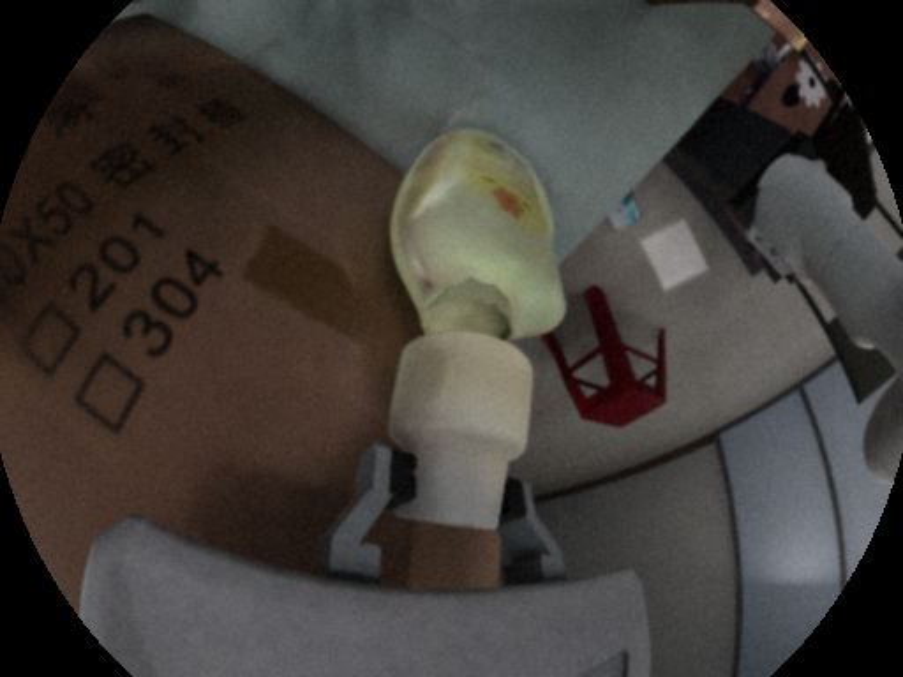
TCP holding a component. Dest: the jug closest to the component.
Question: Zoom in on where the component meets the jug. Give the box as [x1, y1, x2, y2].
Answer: [190, 130, 620, 560]
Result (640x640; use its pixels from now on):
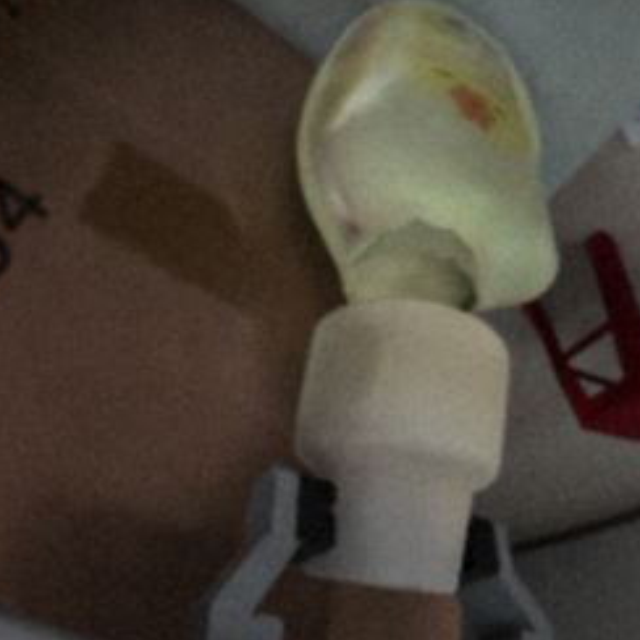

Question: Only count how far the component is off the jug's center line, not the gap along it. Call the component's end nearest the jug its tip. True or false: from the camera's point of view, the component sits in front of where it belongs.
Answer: True

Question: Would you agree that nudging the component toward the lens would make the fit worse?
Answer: Yes

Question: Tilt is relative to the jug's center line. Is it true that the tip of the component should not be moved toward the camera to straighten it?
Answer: Yes

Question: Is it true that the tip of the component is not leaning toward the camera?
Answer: No

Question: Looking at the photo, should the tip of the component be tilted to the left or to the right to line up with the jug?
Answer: To the left.

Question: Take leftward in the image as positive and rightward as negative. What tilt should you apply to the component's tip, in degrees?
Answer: 3°
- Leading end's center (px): (410, 351)
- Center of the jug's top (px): (412, 297)
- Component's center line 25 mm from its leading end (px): (399, 431)
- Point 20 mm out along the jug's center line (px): (409, 340)
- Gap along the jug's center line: 37.7 mm
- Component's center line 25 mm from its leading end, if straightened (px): (404, 428)
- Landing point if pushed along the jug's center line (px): (417, 261)
